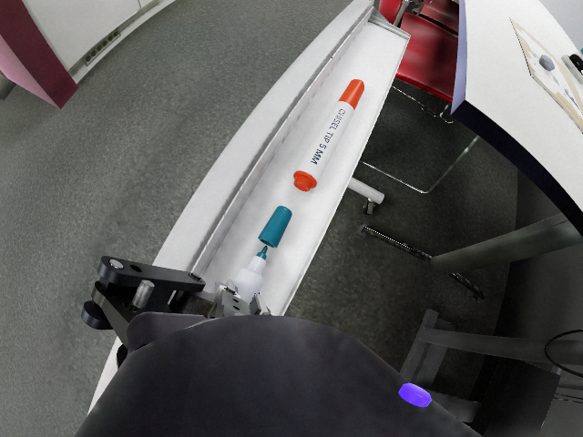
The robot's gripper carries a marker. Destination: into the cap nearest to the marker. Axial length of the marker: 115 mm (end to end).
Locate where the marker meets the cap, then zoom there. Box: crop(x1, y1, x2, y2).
crop(210, 200, 310, 300)
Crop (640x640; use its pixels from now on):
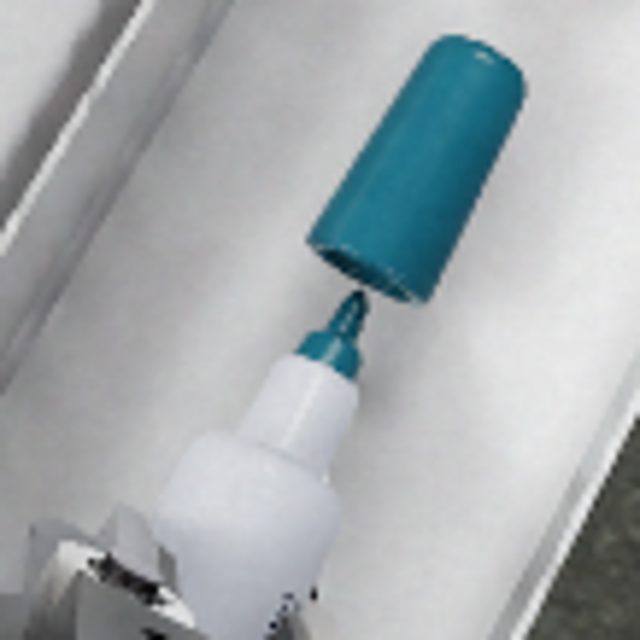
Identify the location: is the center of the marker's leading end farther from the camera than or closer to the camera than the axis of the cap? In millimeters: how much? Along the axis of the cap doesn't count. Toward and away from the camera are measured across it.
Can't tell exactly from this view: probably between 12.0 mm closer and 6.0 mm farther. A closer look or another angle would help.
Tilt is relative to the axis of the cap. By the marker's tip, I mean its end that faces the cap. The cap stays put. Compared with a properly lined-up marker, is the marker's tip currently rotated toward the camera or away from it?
The tip is rotated 14° away from the camera.
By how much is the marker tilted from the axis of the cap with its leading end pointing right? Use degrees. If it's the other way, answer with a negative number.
-2
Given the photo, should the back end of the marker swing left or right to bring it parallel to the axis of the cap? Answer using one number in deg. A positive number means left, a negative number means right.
+2
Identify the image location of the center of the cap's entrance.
(364, 275)
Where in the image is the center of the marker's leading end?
(364, 287)
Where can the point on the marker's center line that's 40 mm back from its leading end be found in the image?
(209, 597)
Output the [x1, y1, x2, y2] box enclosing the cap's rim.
[320, 249, 409, 300]
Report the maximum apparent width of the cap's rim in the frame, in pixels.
102 px
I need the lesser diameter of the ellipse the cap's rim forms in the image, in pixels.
16 px
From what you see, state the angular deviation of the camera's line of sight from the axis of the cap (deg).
81°
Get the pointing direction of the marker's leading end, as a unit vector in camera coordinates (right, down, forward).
[0.37, -0.78, 0.50]
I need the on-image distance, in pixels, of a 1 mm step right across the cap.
8.8
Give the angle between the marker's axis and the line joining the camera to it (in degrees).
67°
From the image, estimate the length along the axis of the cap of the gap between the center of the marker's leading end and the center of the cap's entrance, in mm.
1.2 mm
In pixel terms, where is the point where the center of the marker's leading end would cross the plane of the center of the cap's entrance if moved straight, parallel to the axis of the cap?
(369, 278)
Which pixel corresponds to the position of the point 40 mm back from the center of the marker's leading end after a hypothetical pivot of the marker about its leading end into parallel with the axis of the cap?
(195, 596)
